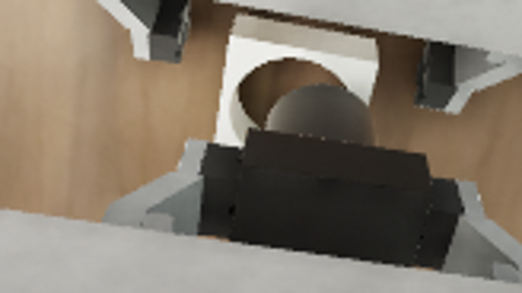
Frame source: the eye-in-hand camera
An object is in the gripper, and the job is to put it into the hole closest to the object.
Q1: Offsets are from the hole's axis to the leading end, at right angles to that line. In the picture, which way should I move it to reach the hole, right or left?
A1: left

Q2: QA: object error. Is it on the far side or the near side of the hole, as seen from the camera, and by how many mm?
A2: Far side, 4 mm
